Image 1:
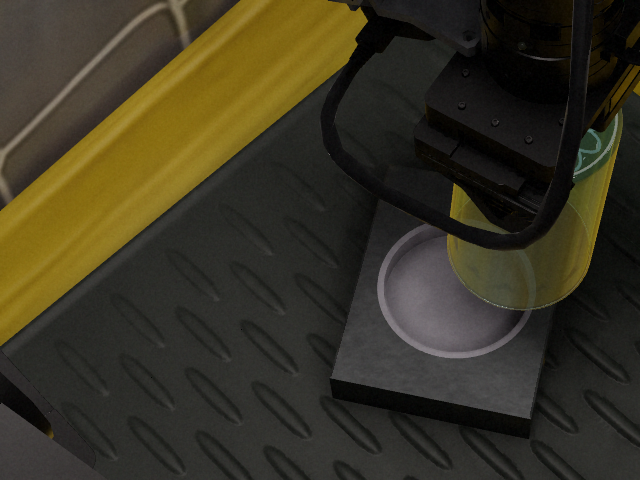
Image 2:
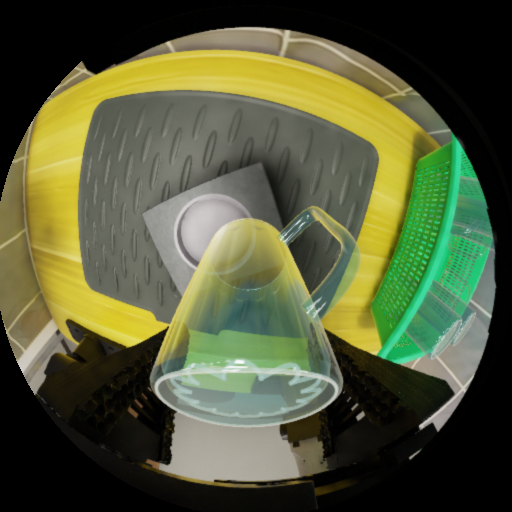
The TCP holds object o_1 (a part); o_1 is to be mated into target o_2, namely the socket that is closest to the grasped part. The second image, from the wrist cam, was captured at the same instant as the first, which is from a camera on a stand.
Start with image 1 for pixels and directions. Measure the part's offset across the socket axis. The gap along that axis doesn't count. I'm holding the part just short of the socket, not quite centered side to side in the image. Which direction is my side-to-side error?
Rightward.

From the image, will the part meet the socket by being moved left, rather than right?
Yes

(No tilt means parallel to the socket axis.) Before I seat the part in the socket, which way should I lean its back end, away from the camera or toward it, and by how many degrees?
Away from the camera, by 3 degrees.

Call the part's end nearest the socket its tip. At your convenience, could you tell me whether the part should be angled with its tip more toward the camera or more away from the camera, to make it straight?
Toward

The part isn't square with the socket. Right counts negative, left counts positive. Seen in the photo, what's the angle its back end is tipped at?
-3°

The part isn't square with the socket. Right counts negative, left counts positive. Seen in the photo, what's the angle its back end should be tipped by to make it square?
3°

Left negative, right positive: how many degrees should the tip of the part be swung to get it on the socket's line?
3°

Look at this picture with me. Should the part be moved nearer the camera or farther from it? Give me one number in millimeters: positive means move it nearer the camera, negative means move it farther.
+20.7 mm
